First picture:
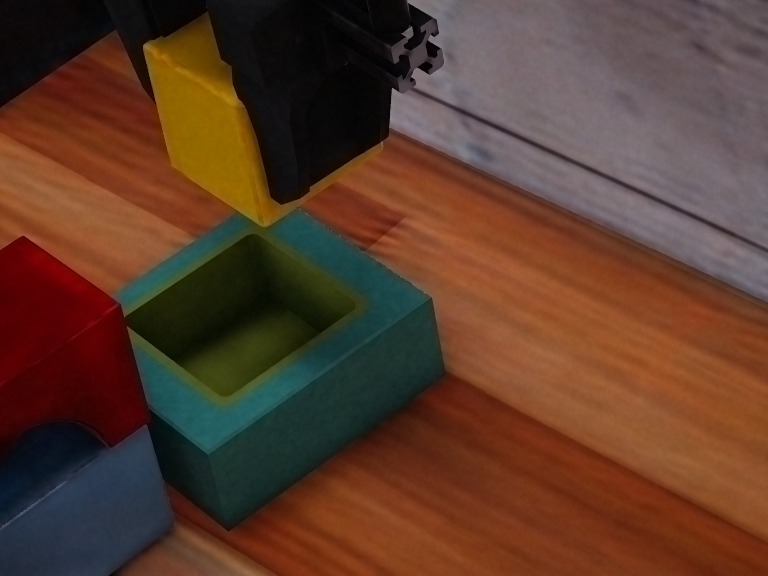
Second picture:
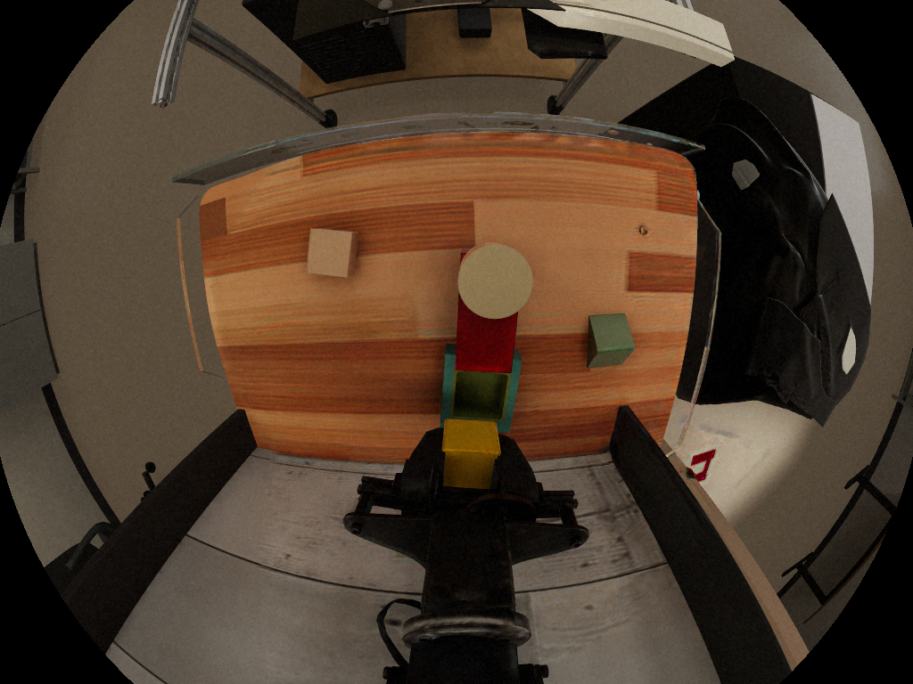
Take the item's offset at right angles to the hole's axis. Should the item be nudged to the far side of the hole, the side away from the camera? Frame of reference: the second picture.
No
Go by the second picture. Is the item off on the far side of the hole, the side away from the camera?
Yes
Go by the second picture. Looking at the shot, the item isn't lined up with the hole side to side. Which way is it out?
Left
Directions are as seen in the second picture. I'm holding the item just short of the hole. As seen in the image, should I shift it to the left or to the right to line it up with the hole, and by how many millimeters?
To the right, 8.3 mm
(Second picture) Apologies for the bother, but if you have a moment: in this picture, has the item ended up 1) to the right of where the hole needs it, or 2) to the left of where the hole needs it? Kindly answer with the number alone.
2
